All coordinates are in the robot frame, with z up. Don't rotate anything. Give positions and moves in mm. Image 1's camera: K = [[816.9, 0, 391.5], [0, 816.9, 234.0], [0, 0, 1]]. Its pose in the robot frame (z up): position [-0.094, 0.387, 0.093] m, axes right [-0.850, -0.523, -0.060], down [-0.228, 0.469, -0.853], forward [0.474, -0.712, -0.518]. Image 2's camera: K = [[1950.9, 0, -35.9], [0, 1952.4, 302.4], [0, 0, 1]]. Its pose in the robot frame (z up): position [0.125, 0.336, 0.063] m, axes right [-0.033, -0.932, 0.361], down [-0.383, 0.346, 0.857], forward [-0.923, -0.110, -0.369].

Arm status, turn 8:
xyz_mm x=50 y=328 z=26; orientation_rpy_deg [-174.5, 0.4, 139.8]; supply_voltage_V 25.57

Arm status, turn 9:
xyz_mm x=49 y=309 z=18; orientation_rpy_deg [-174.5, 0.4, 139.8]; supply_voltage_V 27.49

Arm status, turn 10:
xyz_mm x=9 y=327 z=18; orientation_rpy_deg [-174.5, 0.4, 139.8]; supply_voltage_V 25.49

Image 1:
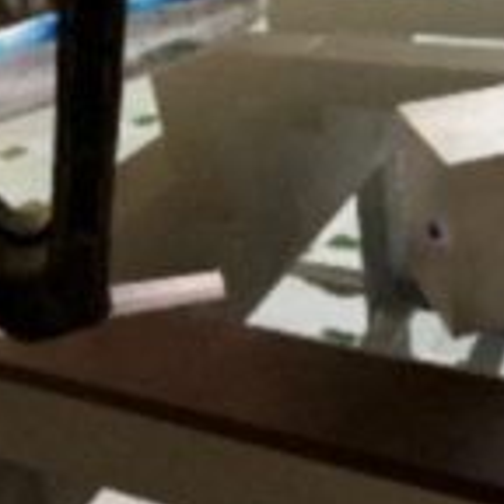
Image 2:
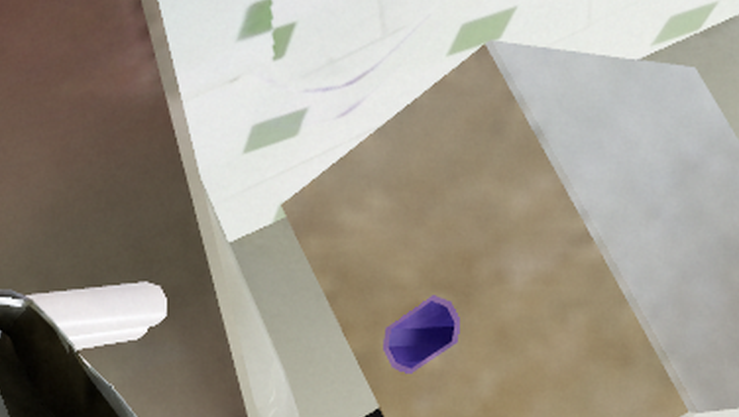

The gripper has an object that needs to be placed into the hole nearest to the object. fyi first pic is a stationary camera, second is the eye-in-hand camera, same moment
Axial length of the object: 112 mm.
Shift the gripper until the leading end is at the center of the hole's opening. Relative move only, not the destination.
x=-26 y=-27 z=2
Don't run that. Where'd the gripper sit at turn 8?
x=50 y=328 z=26
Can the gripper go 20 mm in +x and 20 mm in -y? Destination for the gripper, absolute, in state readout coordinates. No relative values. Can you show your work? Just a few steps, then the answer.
Now at x=9 y=327 z=18
Move by x=20 y=-20 z=0
x: 9 + 20 = 29
y: 327 - 20 = 307
z: 18 + 0 = 18
Final answer: x=29 y=307 z=18
